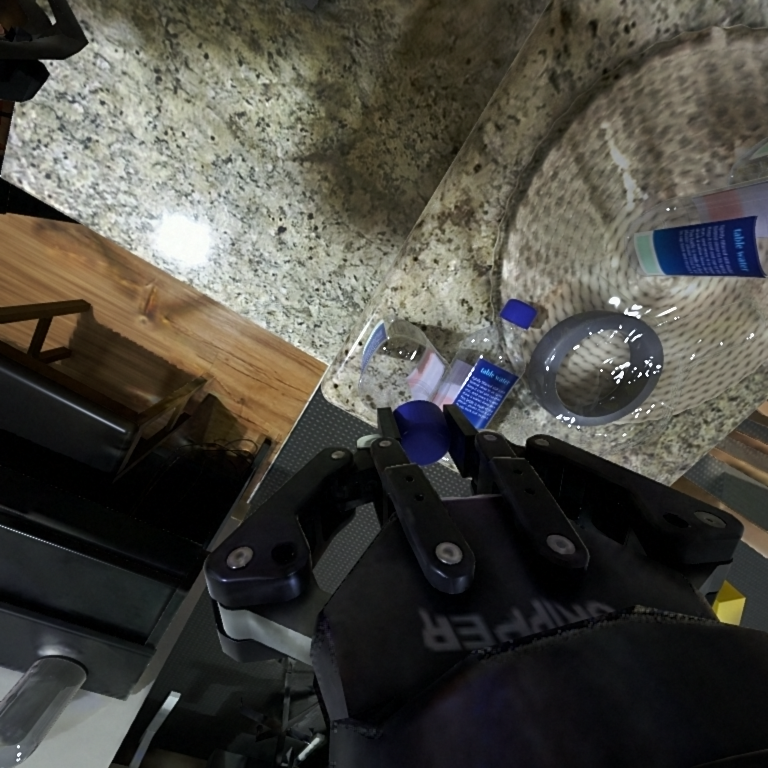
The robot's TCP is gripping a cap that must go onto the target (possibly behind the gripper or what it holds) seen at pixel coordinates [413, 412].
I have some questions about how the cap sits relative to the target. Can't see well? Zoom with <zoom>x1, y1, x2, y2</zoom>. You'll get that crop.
<zoom>360, 380, 460, 480</zoom>
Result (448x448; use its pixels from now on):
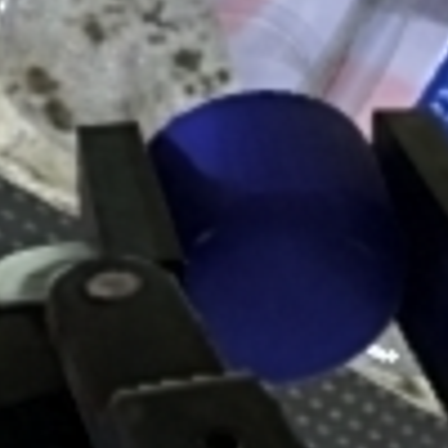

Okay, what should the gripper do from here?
Tilt the cap's rear end 13.8 deg towards the camera, pivoting on its leading end. Then push it straight on.

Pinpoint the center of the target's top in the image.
[237, 145]

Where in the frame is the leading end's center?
[249, 190]

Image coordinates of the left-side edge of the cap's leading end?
[127, 223]

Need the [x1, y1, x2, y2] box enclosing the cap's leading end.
[123, 87, 374, 283]

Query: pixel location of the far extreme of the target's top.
[260, 228]

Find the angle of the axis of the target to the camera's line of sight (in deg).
26.6 deg

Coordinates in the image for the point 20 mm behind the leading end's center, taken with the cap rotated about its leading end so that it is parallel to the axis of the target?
[273, 275]

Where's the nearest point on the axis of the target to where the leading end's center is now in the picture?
[249, 188]

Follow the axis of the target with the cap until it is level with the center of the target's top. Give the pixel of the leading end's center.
[237, 147]
